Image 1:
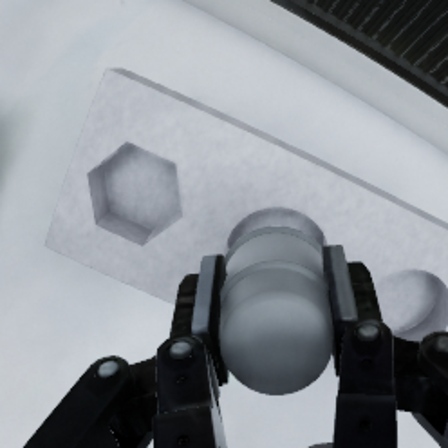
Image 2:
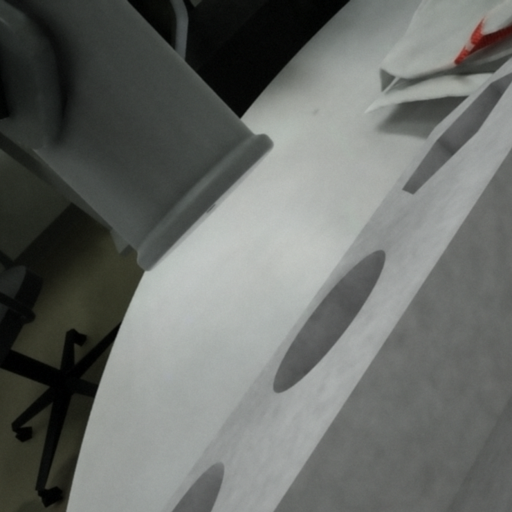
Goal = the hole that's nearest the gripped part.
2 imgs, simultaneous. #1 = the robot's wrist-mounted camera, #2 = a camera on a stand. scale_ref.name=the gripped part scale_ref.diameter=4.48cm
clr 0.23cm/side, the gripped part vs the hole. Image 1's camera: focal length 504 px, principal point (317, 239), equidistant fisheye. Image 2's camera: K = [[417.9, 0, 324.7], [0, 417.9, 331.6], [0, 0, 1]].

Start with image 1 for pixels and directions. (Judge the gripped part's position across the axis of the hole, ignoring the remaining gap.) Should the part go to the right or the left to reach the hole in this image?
The right

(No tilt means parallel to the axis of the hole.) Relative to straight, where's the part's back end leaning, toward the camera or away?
It's leaning toward the camera.

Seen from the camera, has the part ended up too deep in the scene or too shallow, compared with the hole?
Too shallow

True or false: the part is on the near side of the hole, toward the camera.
True

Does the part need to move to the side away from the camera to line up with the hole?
Yes
